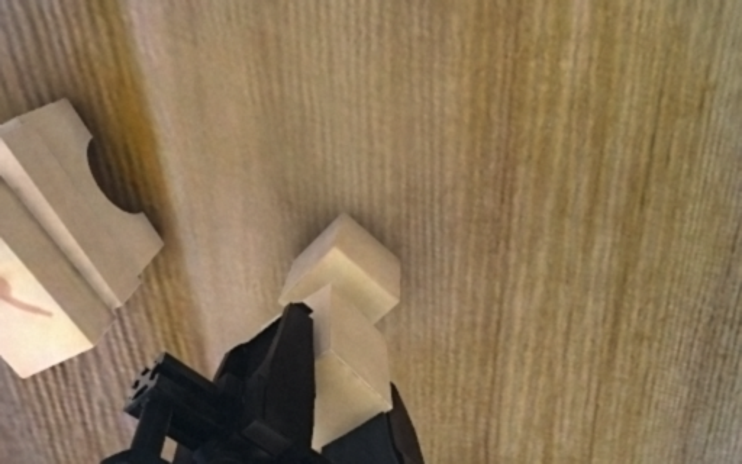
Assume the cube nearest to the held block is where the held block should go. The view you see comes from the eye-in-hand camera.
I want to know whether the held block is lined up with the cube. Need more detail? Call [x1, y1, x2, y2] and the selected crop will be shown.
[190, 180, 430, 420]
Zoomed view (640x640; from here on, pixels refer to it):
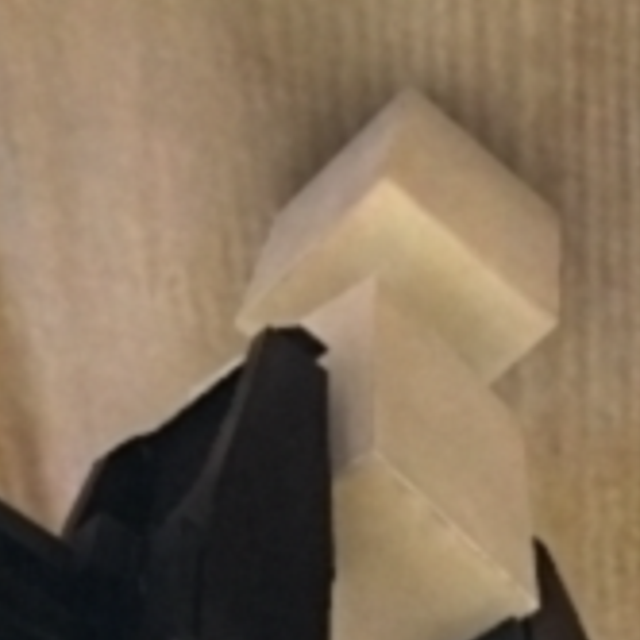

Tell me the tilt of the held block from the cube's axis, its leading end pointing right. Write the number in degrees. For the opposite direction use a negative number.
-8

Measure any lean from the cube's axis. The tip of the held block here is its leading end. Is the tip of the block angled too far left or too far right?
Too far left

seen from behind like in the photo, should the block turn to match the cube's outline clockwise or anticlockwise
anticlockwise

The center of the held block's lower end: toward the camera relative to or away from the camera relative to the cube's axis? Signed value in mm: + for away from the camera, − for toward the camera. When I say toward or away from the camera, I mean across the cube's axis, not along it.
4

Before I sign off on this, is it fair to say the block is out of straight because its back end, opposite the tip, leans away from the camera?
Yes

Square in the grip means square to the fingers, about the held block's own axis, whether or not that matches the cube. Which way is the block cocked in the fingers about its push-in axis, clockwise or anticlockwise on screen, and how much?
clockwise, 5°

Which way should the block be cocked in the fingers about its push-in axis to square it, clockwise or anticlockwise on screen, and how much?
anticlockwise, 5°

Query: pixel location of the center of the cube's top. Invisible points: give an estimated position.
[394, 325]

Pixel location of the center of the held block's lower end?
[355, 403]

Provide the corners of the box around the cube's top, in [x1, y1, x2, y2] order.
[229, 175, 562, 462]

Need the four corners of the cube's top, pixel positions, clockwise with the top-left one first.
[229, 326], [384, 175], [562, 325], [403, 462]

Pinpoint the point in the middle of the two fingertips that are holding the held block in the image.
[337, 484]

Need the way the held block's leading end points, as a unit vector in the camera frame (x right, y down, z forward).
[-0.06, -0.53, 0.85]

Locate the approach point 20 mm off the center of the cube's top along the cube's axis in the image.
[376, 418]

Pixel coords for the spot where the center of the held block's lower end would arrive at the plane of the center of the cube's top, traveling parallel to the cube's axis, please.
[367, 348]

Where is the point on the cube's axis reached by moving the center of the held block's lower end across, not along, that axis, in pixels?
[384, 380]
